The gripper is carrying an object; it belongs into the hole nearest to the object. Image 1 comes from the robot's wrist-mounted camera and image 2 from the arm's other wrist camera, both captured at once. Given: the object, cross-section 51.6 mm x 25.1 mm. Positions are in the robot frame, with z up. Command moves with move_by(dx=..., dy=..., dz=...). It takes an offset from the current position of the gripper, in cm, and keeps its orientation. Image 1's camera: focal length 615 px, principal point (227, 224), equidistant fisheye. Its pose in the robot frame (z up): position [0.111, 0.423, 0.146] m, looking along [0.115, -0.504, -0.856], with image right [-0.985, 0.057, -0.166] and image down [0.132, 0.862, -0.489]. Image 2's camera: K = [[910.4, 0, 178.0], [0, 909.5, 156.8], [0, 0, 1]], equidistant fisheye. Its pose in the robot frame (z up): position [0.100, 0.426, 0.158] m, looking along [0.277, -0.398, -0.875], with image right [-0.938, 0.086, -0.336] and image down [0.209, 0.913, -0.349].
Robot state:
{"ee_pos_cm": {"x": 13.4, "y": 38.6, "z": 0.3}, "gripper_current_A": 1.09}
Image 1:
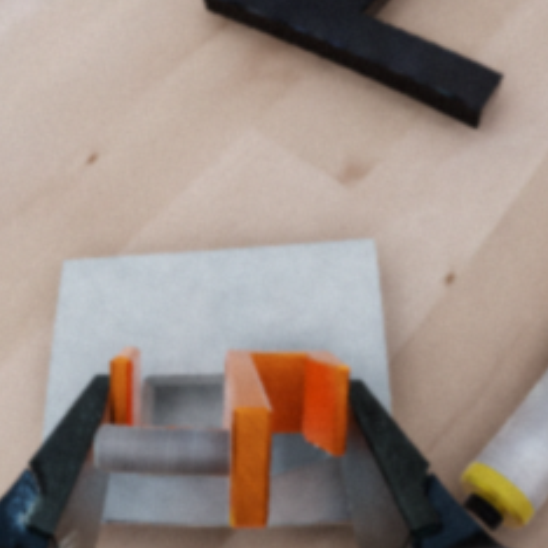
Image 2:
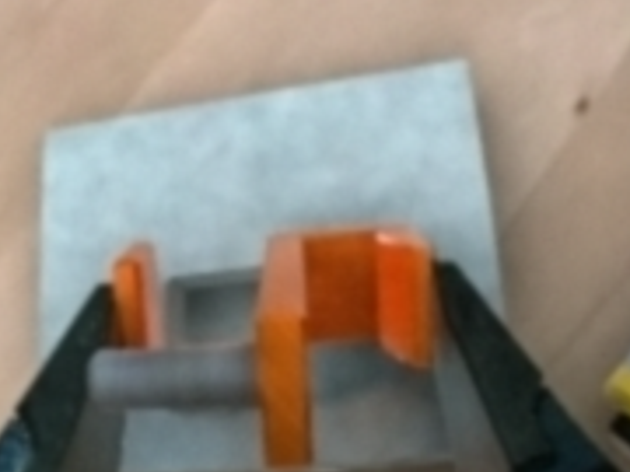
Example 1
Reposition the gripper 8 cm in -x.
move_by(dx=-8.0, dy=0.0, dz=0.0)

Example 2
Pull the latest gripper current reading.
1.09 A

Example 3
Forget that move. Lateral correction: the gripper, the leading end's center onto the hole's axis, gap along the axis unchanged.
move_by(dx=-0.3, dy=0.5, dz=0.0)
